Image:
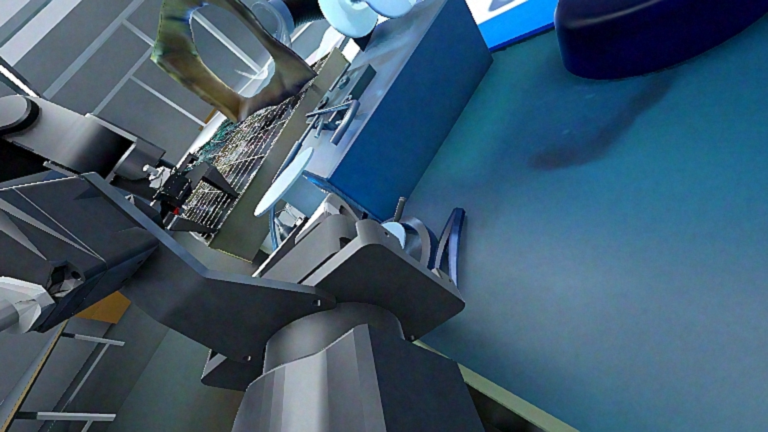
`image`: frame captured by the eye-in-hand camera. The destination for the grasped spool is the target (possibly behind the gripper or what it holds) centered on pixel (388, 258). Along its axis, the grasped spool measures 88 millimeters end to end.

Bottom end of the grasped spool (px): [377, 252]
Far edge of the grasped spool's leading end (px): [363, 243]
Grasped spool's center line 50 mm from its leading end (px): [329, 214]
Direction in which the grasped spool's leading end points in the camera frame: [0.67, 0.58, 0.46]
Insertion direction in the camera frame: [0.63, 0.48, 0.61]
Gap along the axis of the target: 7.6 mm
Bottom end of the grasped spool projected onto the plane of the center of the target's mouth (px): [384, 255]
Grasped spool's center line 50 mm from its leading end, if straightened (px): [329, 222]

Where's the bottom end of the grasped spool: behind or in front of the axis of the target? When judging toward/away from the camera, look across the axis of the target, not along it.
Behind

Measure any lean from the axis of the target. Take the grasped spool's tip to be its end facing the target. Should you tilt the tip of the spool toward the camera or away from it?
away

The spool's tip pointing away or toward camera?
toward

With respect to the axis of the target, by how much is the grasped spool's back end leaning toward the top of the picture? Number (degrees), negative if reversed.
+5
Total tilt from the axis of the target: 10°
